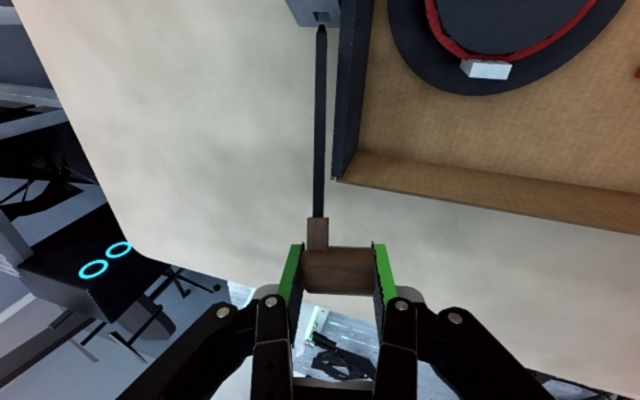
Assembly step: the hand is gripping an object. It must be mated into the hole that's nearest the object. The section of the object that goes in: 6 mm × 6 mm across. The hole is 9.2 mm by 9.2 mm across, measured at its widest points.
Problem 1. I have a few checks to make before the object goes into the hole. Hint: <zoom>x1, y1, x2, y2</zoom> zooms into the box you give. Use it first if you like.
<zoom>260, 0, 370, 110</zoom>
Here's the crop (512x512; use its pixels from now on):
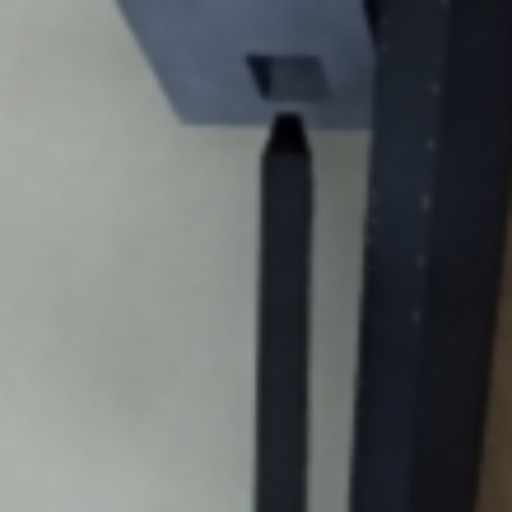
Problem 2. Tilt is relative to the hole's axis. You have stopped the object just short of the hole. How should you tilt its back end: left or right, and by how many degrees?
Left, 8°
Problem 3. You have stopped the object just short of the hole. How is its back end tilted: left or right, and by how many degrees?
Right, 8°
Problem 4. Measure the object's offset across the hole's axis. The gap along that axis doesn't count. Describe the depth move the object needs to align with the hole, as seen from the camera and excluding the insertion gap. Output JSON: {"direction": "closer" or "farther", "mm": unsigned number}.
{"direction": "farther", "mm": 2.7}
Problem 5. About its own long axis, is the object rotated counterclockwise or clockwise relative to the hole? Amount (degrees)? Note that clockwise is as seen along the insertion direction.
Unclear from this view: probably between 28° clockwise and 9° counterclockwise. A closer look or another angle would help.
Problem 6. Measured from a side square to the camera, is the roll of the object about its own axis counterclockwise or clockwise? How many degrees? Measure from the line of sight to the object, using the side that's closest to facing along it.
Unclear from this view: somewhere between 12° clockwise and 25° counterclockwise. A closer look or another angle would help.
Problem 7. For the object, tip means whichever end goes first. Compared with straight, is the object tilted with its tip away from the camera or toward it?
It's tilted with its tip away from the camera.
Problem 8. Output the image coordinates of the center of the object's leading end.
(288, 119)
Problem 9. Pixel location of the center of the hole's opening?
(289, 79)
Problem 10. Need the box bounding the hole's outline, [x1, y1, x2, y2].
[243, 53, 334, 103]
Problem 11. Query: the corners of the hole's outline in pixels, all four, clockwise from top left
(243, 53), (318, 55), (334, 103), (263, 101)
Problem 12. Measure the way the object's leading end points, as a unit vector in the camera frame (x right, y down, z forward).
[0.02, -1.00, 0.01]
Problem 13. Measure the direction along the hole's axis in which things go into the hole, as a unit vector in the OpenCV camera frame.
[0.17, -0.98, -0.07]
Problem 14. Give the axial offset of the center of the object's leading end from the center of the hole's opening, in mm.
5.9 mm
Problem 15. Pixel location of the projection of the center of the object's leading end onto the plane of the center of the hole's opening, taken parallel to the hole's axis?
(297, 67)
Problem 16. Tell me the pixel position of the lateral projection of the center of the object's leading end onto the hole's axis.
(281, 129)
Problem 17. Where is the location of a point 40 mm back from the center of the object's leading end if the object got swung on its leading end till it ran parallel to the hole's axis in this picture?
(231, 458)
